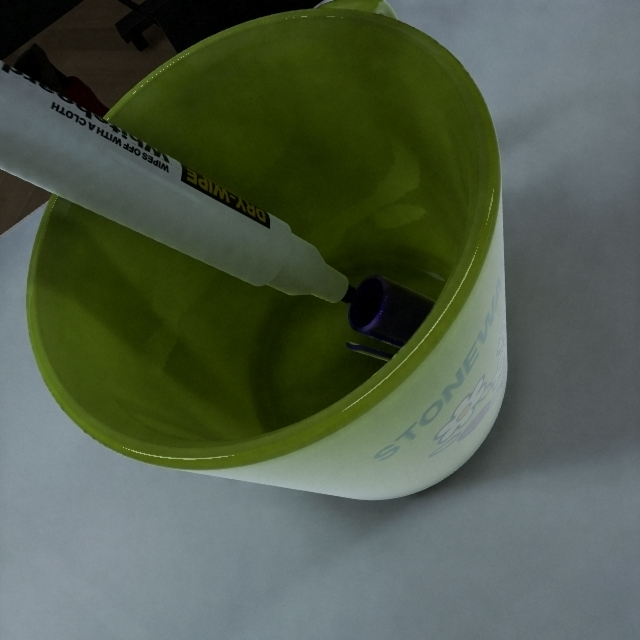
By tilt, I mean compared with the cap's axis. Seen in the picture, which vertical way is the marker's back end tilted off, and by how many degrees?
Up, 3°
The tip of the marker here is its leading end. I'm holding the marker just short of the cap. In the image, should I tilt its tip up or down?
Up
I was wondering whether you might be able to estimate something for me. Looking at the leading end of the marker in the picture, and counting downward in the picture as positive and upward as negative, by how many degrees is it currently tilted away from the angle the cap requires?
+3°
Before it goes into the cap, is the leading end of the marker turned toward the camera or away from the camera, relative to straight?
away
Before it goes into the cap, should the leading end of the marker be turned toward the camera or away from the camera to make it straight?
toward
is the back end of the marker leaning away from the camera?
no
